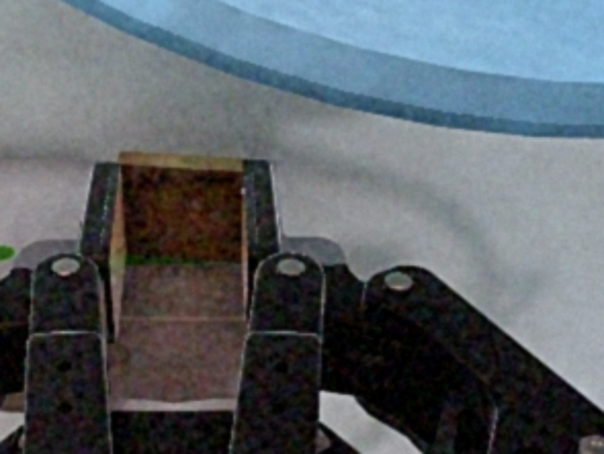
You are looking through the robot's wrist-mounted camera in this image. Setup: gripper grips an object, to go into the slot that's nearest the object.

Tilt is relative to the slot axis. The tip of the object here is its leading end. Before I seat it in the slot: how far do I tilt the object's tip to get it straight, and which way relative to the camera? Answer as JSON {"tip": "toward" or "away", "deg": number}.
{"tip": "toward", "deg": 4}

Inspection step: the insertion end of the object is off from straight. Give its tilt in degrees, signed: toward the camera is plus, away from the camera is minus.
-4°

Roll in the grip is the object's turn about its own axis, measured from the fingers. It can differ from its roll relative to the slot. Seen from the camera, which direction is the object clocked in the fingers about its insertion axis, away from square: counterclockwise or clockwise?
clockwise

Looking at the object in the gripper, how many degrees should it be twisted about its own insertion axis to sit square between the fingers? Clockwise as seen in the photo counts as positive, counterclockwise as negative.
-7°

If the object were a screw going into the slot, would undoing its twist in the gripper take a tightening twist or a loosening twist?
It would take a loosening twist of 7 degrees.

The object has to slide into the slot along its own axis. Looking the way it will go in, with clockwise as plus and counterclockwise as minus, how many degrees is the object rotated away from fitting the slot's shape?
+6°
